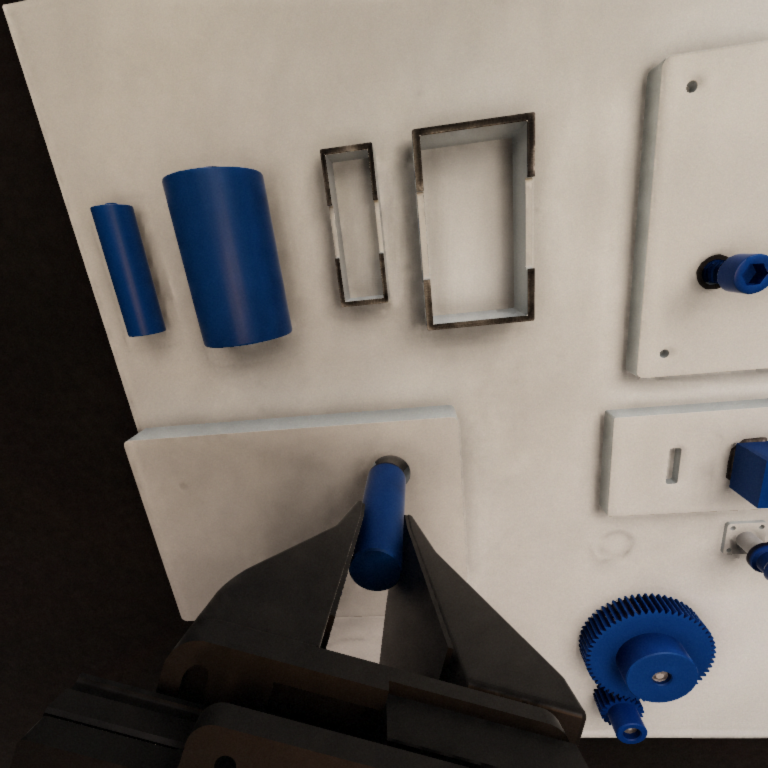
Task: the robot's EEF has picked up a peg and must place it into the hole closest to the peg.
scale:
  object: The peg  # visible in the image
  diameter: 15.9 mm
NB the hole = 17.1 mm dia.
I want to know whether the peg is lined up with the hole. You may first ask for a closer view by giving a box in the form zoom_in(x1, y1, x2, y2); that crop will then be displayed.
zoom_in(300, 390, 510, 600)
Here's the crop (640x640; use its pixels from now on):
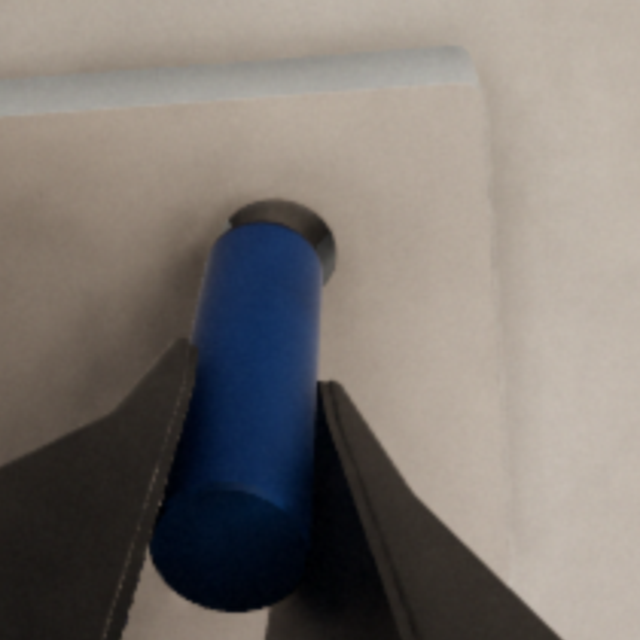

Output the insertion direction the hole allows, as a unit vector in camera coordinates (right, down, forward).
[0.07, -0.31, 0.95]

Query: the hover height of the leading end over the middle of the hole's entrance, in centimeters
1.13 cm

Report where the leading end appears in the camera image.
[264, 270]

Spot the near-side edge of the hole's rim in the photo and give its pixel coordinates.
[282, 200]

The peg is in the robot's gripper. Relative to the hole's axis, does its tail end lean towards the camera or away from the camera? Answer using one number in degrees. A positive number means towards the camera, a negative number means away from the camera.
-1

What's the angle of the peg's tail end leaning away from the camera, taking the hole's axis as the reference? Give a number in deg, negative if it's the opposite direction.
1

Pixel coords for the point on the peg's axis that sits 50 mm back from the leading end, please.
[229, 550]

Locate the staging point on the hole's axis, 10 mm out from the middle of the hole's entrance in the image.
[272, 291]

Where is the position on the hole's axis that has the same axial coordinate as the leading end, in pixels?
[271, 297]

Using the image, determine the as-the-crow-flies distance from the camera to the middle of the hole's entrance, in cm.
18.3 cm

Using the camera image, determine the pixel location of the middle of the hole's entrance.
[276, 253]

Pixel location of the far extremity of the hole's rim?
[270, 305]

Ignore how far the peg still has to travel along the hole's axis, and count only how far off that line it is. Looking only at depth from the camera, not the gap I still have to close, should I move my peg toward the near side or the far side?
Toward the far side.

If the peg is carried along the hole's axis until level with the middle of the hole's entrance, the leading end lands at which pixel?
[268, 228]
